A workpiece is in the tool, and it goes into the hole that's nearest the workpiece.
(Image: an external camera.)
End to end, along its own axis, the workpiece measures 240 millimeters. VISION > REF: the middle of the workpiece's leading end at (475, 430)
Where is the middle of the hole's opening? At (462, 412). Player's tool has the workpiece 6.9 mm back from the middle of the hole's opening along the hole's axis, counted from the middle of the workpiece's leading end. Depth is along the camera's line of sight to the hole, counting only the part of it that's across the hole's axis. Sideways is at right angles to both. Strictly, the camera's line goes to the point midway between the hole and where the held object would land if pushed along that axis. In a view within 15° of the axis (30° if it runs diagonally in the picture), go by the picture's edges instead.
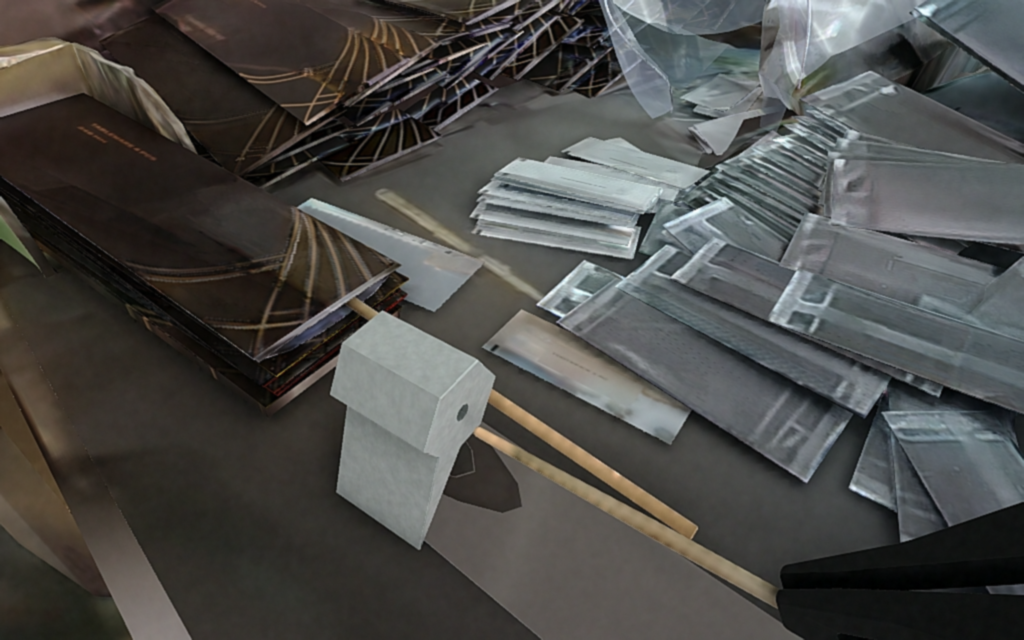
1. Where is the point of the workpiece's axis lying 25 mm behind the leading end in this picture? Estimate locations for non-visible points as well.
(545, 469)

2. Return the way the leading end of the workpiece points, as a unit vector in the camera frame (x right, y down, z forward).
[-0.87, -0.45, 0.18]

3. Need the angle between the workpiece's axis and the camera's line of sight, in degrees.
81.2

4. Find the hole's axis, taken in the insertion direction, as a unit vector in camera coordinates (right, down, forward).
[-0.83, -0.39, 0.40]

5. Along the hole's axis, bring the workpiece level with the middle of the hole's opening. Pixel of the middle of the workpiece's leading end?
(457, 420)

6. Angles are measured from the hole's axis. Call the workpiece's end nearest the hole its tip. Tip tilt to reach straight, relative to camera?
13.0° away from the camera.

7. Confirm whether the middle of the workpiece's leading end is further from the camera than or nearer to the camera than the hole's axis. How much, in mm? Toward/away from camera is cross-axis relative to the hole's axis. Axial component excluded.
0.4 mm nearer
